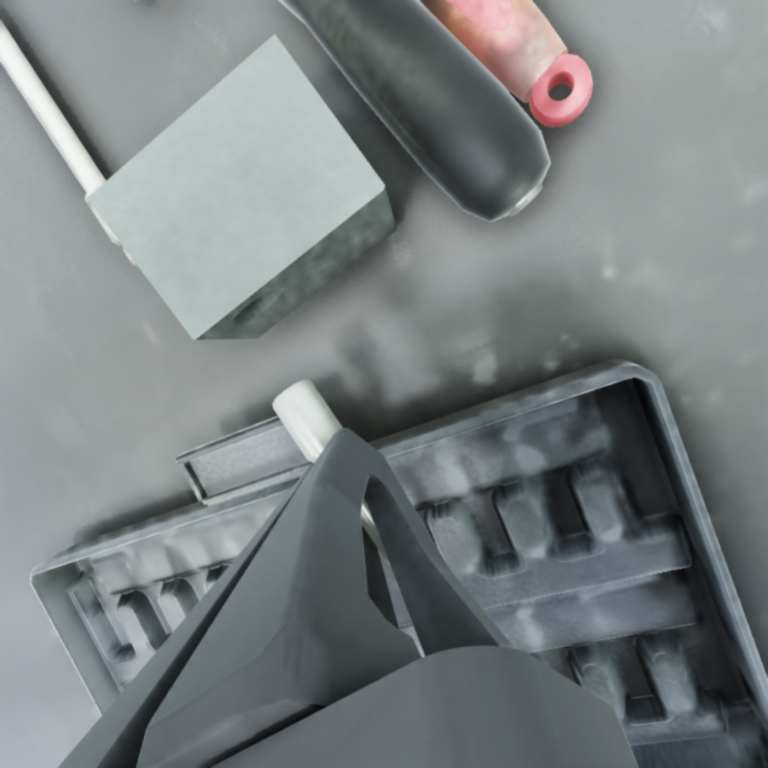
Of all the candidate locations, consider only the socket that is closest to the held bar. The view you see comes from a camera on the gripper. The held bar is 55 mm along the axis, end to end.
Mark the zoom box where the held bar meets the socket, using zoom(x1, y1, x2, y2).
zoom(140, 260, 370, 490)
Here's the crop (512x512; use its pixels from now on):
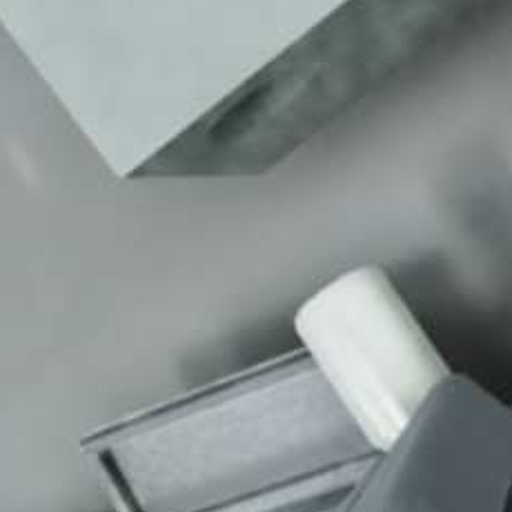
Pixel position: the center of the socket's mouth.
(261, 105)
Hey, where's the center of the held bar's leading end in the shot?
(332, 291)
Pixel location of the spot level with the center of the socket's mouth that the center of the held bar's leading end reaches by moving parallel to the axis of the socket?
(216, 136)
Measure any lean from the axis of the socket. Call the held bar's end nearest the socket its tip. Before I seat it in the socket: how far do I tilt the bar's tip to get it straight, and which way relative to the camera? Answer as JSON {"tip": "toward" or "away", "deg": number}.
{"tip": "toward", "deg": 8}
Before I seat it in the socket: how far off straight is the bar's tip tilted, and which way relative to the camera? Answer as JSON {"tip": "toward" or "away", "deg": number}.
{"tip": "away", "deg": 8}
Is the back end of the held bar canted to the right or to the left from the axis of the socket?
Left
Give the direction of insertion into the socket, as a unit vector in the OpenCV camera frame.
[-0.59, -0.80, -0.03]
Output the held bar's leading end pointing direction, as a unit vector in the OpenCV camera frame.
[-0.58, -0.80, 0.11]
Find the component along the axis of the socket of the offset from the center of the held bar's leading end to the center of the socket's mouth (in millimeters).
21
